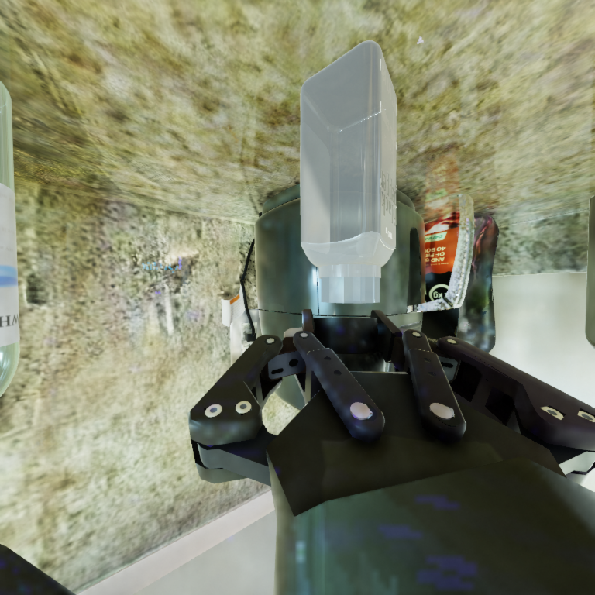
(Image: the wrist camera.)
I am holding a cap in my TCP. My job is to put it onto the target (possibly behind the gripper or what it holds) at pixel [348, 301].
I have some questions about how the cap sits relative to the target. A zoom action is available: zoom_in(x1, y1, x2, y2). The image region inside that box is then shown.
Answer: zoom_in(270, 280, 400, 410)
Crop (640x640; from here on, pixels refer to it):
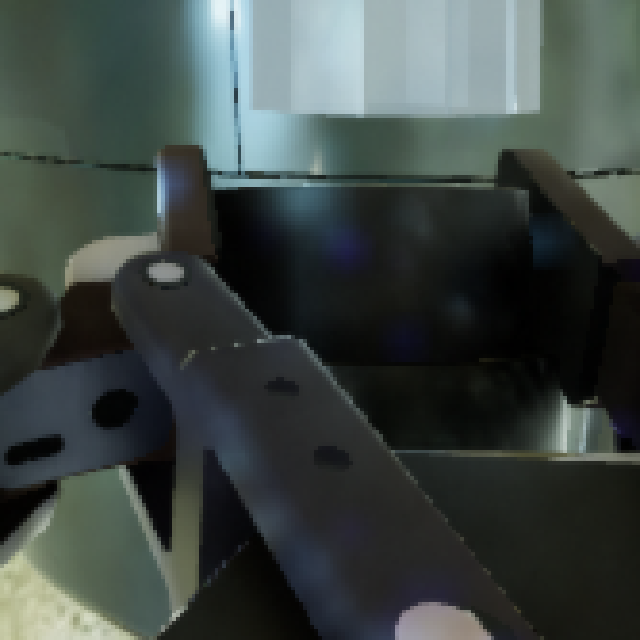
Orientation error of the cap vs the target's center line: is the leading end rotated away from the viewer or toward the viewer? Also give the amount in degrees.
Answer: 10° away
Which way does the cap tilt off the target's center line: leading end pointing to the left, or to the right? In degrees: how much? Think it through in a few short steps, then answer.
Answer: Leading end at (359, 190)
30 mm back along its center line: (365, 400)
If it were straight, that would be at (358, 391)
The difference has a component of 7.7 px to the right
At about 7.06 px/mm, that's 7.7 / 7.06 = 1.1 mm
Its tail end leans asin(1.1 / 30) = 2° that way, so its leading end points to the left
Answer: 2° left
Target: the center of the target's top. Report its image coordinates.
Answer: (388, 109)
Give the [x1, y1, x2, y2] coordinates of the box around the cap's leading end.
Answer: [200, 180, 526, 198]
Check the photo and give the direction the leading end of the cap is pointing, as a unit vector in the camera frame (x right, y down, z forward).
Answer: [0.00, -0.99, 0.15]
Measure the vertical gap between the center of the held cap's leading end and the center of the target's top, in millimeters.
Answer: 12.1
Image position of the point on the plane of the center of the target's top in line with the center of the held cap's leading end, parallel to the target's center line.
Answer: (359, 108)
